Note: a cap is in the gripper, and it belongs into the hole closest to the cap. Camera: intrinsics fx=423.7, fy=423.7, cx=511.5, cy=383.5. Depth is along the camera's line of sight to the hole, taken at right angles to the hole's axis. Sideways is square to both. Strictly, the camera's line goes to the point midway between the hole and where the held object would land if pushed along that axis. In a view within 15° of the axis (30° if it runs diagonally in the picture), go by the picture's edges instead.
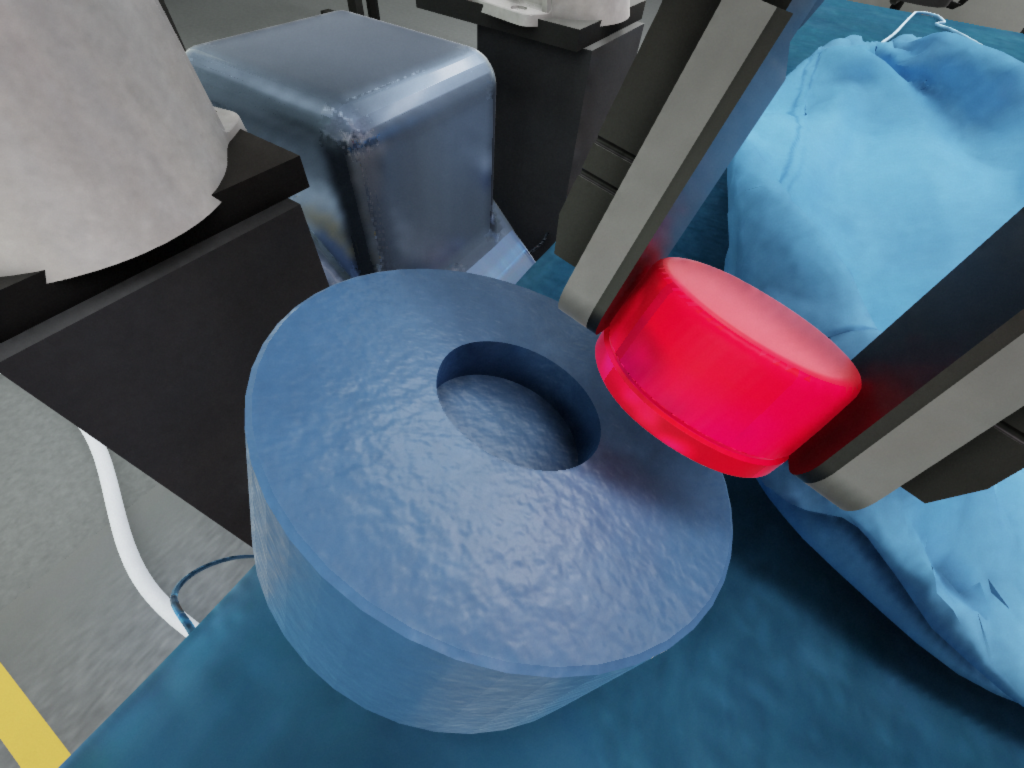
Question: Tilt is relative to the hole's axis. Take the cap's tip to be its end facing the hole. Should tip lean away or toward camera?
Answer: away

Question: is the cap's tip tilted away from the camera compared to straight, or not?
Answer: no

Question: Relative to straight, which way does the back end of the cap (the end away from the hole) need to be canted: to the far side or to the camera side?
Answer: Camera side

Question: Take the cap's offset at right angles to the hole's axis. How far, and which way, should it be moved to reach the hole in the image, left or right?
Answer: 22 mm left
